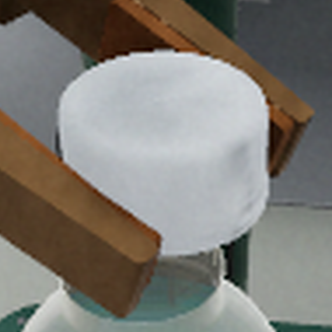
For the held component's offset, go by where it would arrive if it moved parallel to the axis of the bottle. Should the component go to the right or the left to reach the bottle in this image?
The left
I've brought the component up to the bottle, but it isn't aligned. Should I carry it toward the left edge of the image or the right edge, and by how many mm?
The left edge, 4.4 mm
